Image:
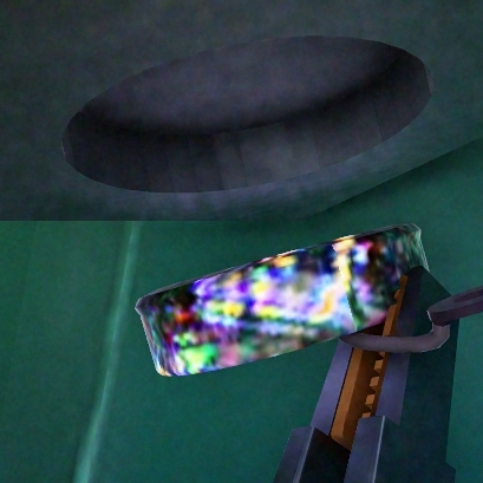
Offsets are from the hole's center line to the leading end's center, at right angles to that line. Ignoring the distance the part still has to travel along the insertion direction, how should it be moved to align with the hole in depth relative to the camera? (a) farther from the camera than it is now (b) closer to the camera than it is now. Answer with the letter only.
b
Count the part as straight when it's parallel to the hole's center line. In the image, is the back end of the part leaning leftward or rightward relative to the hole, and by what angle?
Rightward, 3.0°
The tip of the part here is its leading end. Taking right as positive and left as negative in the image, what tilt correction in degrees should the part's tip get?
3.0°
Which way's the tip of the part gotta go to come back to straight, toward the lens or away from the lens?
Away
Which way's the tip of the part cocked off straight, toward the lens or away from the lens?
Toward
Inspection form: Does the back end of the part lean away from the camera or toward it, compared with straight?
The back end leans 9.2° away from the camera.
